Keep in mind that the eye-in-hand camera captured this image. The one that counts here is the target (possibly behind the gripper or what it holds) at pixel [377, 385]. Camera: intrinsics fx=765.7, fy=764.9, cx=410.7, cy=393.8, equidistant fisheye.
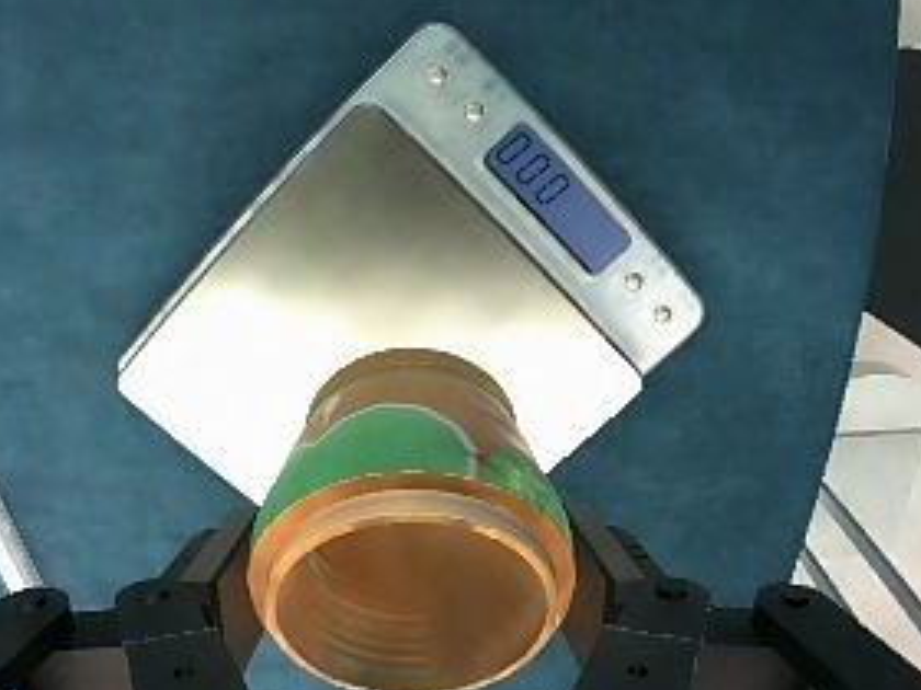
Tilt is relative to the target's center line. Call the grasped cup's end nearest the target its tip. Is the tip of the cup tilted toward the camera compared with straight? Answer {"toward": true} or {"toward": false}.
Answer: {"toward": true}
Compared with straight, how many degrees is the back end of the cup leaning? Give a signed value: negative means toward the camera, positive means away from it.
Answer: +10°
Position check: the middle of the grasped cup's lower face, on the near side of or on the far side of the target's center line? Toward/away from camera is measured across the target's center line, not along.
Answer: far side
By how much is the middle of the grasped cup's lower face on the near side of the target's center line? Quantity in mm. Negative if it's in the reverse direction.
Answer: -3.8
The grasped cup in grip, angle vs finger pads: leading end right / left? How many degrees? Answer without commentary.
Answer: 0°
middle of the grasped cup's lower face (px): (410, 437)
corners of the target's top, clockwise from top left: (366, 92), (653, 385), (387, 605), (107, 385)
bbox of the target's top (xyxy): [107, 92, 653, 605]
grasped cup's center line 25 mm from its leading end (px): (411, 515)
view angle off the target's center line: 24°
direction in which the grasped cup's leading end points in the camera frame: [0.00, -0.56, 0.83]
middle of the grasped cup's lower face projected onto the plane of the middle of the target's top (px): (410, 399)
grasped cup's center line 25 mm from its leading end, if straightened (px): (412, 498)
